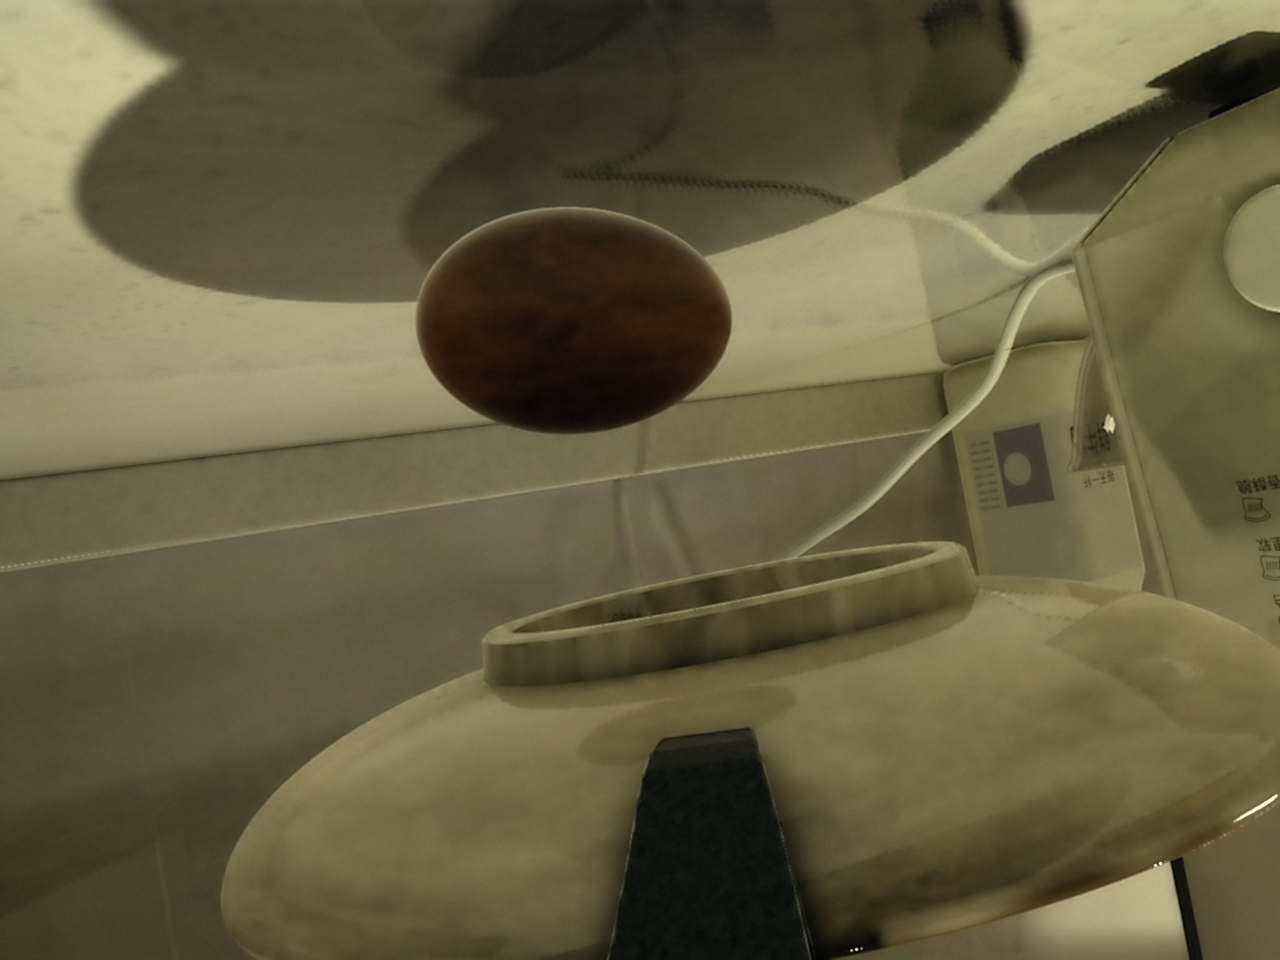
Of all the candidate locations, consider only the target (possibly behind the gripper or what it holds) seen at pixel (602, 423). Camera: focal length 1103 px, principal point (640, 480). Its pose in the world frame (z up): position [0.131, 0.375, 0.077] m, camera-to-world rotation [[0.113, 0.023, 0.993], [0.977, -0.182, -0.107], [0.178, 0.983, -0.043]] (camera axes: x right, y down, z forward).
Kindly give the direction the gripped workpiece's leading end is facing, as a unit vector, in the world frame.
[-0.01, -0.02, -1.00]
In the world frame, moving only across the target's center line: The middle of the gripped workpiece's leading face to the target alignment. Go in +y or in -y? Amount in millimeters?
17.1 mm -y
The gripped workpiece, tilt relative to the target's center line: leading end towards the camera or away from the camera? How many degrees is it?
0°
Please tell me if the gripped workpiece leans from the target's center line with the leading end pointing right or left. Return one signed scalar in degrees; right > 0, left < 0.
-1
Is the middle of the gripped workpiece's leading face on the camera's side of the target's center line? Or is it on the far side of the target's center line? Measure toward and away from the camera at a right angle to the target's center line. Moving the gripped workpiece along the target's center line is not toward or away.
camera's side
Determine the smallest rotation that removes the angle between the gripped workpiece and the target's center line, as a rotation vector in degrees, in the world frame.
[1, 0, 0]
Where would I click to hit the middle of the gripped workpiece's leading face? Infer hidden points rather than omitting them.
(722, 583)
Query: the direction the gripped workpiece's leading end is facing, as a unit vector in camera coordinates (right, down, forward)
[-0.19, -0.98, 0.04]
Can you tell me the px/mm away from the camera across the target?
0.6
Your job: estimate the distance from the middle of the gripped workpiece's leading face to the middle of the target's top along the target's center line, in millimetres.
33.2
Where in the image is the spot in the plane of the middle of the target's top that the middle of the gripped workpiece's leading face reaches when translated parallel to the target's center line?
(689, 403)
